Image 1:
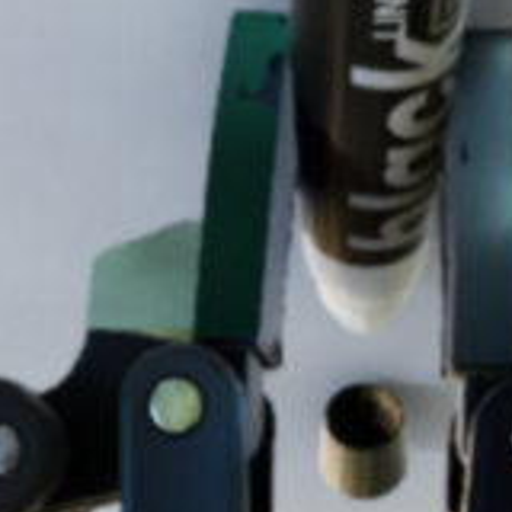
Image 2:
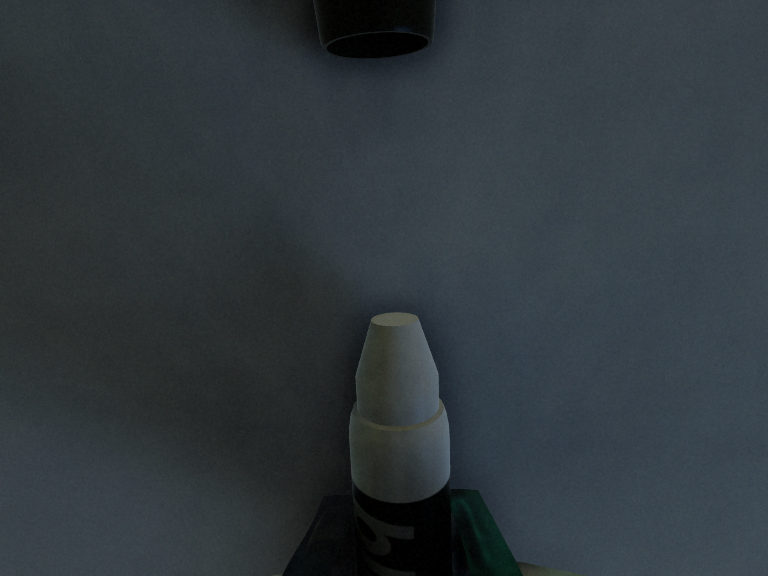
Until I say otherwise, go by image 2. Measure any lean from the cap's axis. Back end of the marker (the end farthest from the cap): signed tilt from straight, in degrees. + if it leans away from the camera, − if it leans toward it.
-5°
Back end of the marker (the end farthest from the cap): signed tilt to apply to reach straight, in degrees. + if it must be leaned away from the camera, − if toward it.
5°
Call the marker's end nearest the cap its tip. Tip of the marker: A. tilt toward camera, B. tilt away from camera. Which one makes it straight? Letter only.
A
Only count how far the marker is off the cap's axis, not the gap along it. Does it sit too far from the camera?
No.
